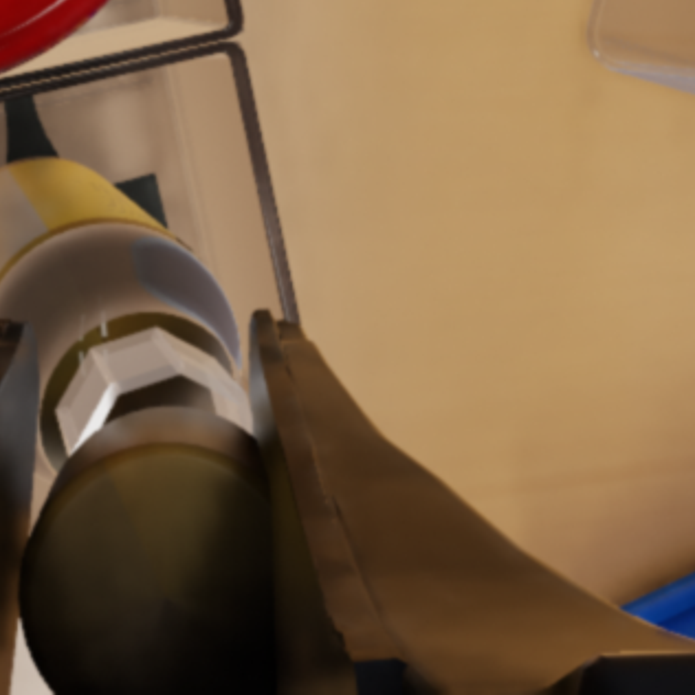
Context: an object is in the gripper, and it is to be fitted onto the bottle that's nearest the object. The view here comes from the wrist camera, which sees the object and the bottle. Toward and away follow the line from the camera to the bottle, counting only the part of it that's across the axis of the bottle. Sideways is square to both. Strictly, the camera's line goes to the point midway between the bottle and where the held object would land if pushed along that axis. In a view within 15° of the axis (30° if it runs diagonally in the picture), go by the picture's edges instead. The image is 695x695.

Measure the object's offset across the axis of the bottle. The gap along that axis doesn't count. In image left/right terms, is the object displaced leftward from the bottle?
Yes
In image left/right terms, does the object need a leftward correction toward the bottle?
No
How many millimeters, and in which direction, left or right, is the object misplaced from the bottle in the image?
3.9 mm, left
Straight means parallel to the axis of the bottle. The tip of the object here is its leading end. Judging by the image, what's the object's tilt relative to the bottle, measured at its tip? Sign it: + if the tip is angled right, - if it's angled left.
8°
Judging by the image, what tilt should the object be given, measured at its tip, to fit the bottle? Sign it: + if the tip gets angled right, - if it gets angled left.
-8°
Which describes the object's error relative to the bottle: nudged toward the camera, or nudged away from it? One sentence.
It's nudged away from the camera.
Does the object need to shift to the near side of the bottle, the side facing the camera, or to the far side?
near
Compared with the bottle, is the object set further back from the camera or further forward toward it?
Further back
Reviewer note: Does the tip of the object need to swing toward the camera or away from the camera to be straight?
The tip needs to swing 11° toward the camera.
